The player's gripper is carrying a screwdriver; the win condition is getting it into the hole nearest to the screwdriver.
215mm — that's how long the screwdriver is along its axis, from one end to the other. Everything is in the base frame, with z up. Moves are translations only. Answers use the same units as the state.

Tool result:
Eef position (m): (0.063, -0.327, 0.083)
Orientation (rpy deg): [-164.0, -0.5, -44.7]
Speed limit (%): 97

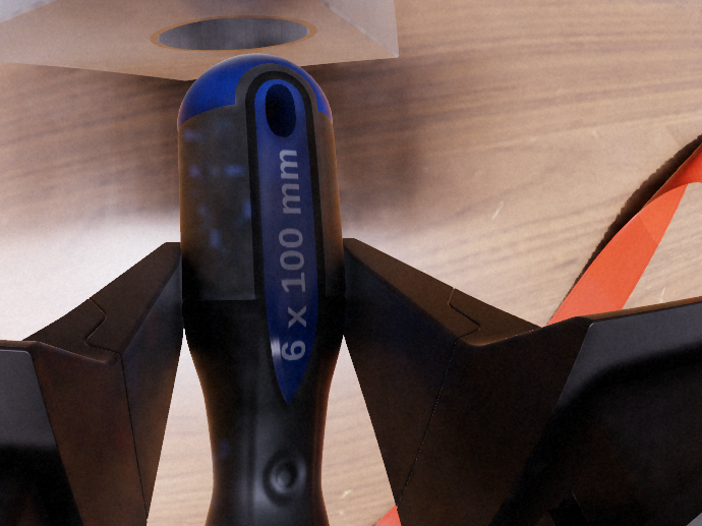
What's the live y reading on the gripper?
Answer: -0.327 m

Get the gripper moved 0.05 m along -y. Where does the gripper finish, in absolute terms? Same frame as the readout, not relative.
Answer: (0.063, -0.377, 0.083)
